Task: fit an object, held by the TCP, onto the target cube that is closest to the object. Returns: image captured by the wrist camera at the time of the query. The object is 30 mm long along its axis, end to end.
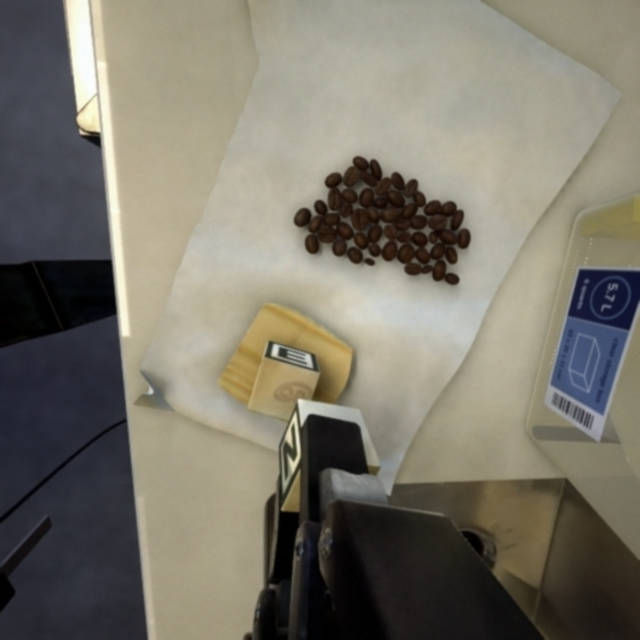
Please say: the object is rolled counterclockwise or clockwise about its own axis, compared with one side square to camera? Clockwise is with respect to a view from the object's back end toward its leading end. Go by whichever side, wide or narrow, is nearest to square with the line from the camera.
Clockwise

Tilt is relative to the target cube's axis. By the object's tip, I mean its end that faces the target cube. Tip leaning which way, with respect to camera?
Toward the camera.

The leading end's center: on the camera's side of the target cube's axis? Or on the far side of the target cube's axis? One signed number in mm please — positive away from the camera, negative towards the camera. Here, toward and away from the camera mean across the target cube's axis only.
+12.3

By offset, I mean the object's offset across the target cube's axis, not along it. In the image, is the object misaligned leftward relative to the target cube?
No

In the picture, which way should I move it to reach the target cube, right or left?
left

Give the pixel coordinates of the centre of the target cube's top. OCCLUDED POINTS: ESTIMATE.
(283, 392)

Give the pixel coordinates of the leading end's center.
(318, 427)

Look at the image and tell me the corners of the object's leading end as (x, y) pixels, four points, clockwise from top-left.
(297, 397), (359, 408), (336, 453), (278, 446)

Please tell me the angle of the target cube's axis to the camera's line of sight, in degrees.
25°

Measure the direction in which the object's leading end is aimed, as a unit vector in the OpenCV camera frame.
[-0.15, -0.45, 0.88]

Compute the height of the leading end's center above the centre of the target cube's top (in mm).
14.3 mm

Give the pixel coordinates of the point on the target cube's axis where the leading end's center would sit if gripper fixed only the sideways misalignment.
(283, 406)

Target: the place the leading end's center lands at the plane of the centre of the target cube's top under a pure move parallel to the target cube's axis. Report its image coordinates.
(316, 412)
